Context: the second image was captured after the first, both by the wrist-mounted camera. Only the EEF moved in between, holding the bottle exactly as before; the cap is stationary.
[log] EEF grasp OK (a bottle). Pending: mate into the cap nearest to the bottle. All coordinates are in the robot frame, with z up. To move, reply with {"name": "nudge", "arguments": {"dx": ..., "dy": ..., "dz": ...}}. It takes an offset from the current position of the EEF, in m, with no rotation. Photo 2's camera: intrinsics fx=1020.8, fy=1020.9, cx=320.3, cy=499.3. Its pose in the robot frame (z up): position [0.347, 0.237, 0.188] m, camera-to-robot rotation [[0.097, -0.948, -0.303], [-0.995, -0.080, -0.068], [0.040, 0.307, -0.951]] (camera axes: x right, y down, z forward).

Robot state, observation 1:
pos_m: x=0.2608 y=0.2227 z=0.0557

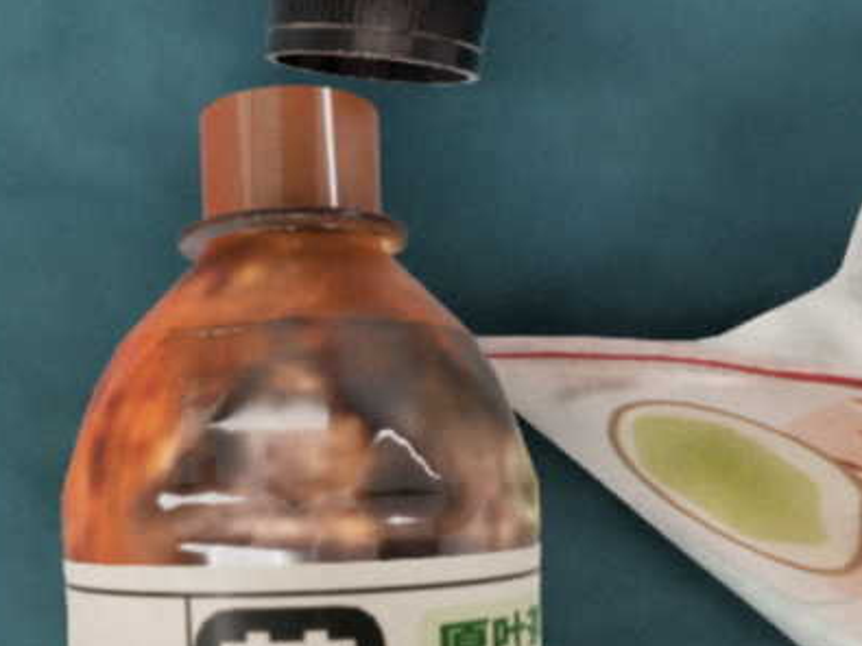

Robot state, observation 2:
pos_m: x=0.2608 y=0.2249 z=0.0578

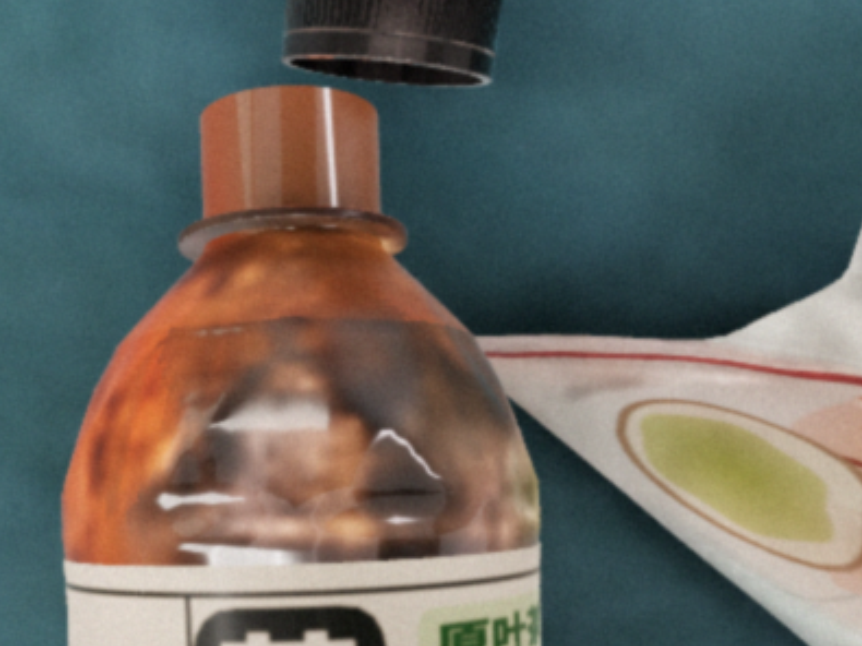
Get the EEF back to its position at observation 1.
{"name": "nudge", "arguments": {"dx": 0.0000, "dy": -0.0022, "dz": -0.0021}}
